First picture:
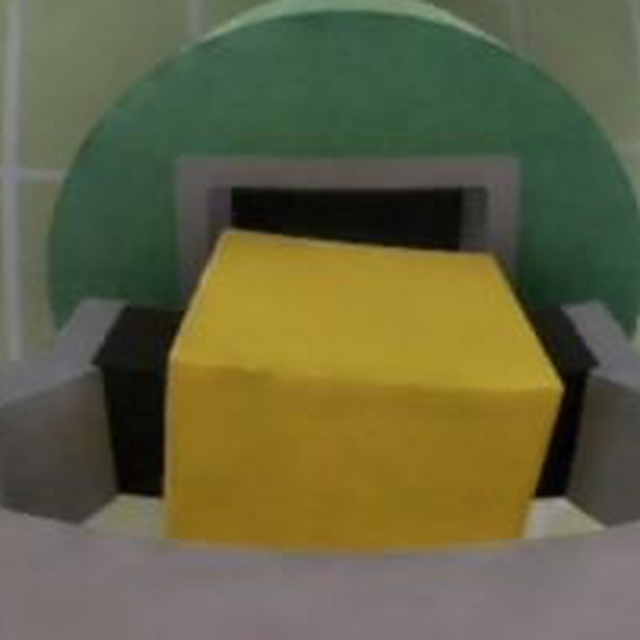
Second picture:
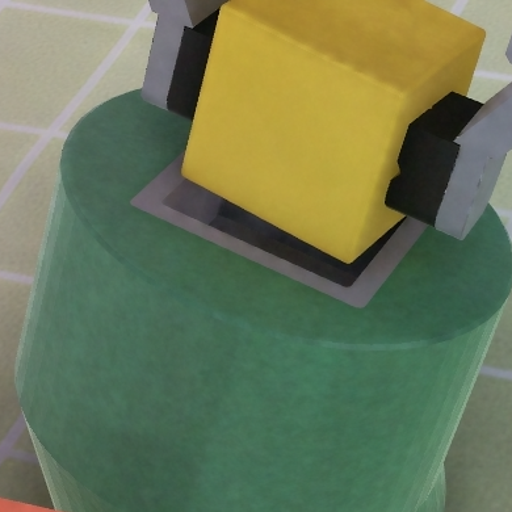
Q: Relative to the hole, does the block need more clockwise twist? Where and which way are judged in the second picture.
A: No.
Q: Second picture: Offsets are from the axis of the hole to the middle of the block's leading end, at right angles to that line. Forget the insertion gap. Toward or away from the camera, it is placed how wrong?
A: Too far away from the camera
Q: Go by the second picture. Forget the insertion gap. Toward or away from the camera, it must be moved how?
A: Toward the camera
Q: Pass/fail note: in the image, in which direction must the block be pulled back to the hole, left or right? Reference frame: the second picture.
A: Left
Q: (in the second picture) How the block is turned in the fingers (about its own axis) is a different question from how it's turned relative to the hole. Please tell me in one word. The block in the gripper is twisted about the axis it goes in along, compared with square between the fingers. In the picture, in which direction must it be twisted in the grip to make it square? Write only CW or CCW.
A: CCW
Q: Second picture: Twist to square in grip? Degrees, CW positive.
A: -6°
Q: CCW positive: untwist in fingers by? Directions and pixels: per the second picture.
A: +6°
